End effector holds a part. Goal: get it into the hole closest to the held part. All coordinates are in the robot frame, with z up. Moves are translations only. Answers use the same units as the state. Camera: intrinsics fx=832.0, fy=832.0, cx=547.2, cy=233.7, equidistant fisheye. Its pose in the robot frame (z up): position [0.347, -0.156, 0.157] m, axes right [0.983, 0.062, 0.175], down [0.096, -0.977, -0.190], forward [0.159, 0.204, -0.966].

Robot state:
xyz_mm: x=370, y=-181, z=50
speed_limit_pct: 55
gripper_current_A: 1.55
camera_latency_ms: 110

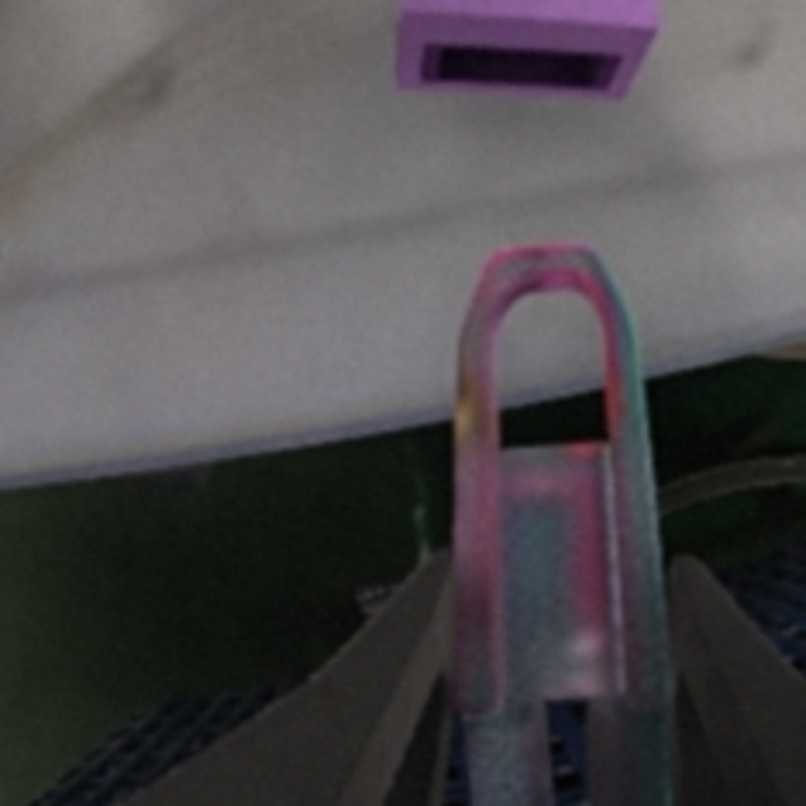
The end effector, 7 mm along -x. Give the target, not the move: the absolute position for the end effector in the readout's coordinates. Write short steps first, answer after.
Now at x=370, y=-181, z=50
Move by x=-7, y=0, z=0
x: 370 - 7 = 363
y: -181 + 0 = -181
z: 50 + 0 = 50
So: x=363, y=-181, z=50

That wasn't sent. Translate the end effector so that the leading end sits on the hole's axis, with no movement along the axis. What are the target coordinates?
x=368, y=-181, z=50
